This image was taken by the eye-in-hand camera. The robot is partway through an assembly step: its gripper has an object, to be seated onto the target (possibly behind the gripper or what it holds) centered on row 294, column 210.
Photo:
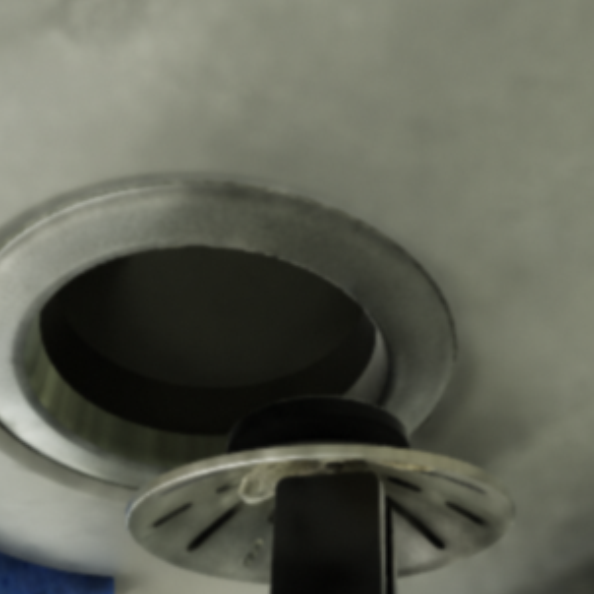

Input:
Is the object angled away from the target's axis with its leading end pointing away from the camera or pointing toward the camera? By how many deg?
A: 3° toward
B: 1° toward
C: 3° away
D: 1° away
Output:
A
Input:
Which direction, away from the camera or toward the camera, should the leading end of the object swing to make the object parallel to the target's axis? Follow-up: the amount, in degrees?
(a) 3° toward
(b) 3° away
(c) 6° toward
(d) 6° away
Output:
b
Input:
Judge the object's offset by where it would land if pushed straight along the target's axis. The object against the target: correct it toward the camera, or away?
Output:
toward the camera
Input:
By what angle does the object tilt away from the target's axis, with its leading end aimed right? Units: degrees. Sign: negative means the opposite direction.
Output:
2
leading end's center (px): [318, 433]
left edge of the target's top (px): [59, 300]
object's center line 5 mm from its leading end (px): [318, 452]
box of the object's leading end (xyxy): [236, 389, 399, 467]
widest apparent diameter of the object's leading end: 163 px
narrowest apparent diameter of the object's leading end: 77 px
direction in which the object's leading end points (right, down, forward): [-0.04, -0.87, 0.50]
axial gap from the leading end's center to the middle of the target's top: 40.0 mm
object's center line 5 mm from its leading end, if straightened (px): [319, 451]
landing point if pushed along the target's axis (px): [308, 306]
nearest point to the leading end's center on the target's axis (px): [203, 424]
